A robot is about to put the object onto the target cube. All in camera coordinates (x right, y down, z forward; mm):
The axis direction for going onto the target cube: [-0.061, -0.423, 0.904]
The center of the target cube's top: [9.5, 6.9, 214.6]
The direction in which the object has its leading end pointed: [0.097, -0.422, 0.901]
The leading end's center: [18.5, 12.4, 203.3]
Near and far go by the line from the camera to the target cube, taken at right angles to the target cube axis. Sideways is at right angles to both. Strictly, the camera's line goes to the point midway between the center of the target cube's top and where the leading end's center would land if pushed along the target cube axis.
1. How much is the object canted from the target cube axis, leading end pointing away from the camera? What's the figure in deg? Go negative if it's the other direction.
2
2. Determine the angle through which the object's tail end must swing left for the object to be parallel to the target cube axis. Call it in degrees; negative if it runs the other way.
-9
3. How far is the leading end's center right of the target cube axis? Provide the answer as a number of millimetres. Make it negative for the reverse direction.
7.8
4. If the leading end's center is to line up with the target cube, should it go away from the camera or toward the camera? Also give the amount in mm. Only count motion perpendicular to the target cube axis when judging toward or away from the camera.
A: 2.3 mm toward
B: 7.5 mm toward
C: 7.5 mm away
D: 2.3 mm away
A
